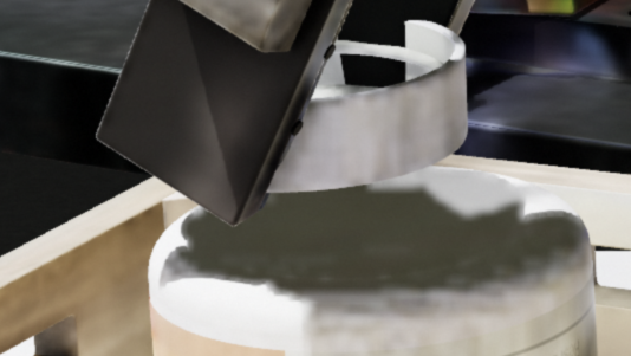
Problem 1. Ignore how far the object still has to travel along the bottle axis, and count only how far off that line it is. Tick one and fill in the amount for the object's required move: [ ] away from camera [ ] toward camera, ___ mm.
Toward camera, 1.5 mm

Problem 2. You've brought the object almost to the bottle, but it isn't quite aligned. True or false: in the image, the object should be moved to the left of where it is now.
False
